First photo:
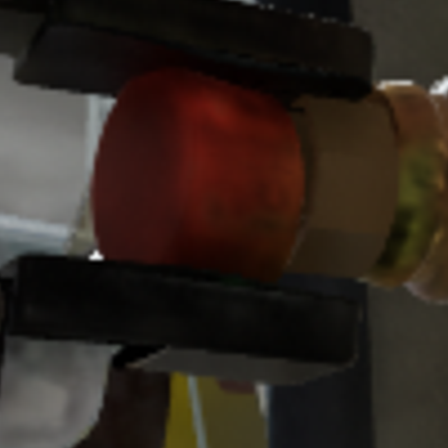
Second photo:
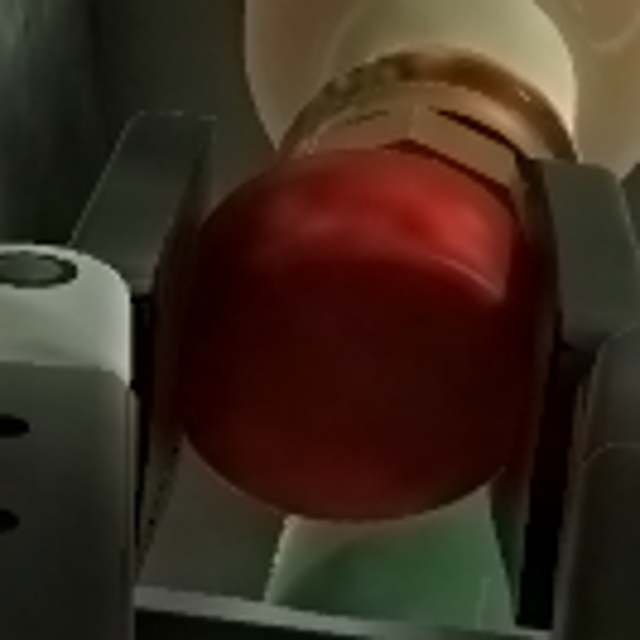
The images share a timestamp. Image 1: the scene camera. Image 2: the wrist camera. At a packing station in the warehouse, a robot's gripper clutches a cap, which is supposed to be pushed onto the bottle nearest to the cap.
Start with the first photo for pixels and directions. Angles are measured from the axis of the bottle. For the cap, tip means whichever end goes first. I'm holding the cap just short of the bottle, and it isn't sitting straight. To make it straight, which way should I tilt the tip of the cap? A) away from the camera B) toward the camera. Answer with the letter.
B
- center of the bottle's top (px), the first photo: (284, 180)
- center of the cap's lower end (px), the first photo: (242, 199)
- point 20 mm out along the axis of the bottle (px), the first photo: (114, 162)
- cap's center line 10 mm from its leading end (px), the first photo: (166, 184)
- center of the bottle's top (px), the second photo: (398, 275)
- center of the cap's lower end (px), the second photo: (358, 289)
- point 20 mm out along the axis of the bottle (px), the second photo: (375, 376)
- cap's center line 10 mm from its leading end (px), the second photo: (345, 369)
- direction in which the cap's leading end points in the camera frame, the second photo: [0.13, -0.51, 0.85]
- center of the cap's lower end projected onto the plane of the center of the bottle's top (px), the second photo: (364, 267)
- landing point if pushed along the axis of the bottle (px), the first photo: (283, 203)
